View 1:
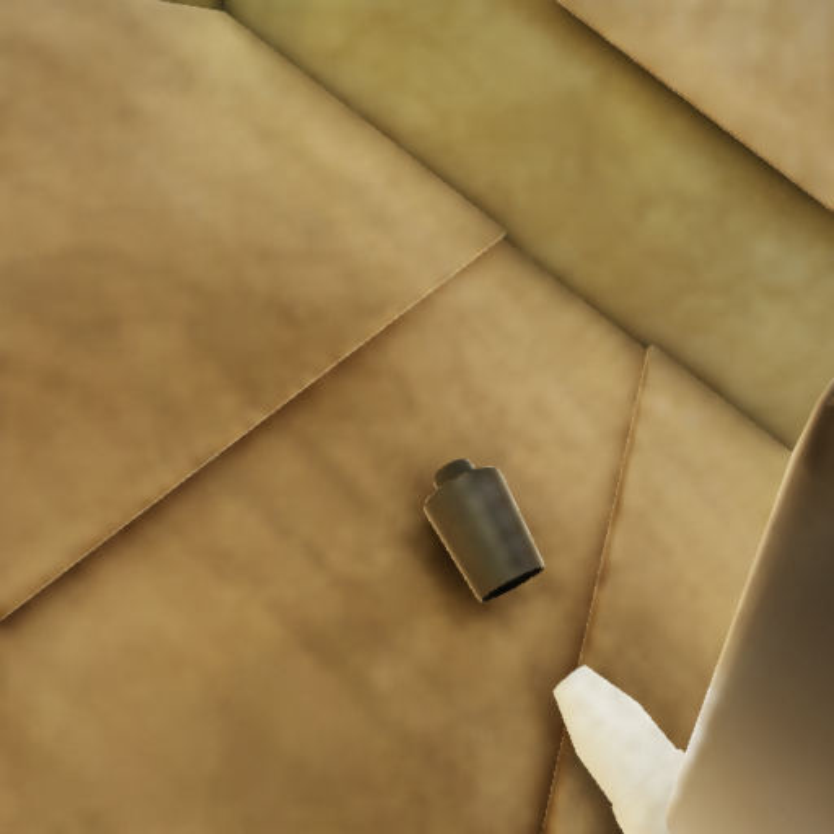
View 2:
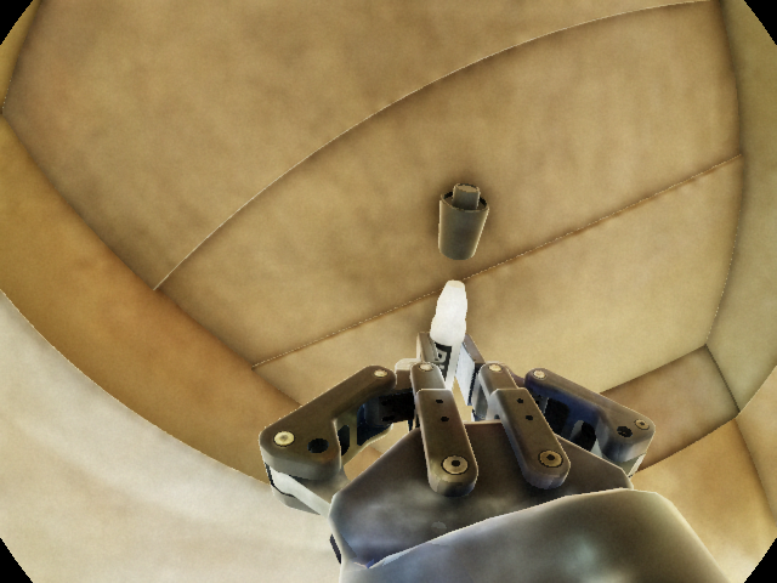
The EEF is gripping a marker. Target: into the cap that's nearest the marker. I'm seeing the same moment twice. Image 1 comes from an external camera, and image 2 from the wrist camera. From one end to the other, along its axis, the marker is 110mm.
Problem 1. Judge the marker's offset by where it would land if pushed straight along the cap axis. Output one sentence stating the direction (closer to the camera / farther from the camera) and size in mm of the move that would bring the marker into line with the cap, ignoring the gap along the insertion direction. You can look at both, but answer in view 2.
Move it 2 mm closer to the camera.

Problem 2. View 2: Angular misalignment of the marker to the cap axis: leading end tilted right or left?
left

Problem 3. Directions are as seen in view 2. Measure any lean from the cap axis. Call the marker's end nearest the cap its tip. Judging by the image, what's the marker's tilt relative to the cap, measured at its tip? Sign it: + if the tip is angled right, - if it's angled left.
-3°

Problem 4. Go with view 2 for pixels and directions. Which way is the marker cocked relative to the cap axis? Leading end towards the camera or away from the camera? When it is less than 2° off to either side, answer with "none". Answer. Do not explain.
away

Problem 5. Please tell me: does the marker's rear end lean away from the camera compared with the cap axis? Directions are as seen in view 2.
no
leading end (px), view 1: (569, 679)
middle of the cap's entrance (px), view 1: (512, 583)
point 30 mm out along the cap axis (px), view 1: (595, 738)
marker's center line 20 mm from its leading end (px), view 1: (650, 784)
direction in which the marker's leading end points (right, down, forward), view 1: [-0.52, -0.60, 0.60]
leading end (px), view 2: (455, 283)
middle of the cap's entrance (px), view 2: (456, 249)
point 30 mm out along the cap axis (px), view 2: (446, 301)
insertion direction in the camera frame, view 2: [0.03, -0.75, -0.66]
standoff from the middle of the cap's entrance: 20 mm
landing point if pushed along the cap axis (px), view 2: (463, 247)
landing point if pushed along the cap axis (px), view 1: (517, 582)
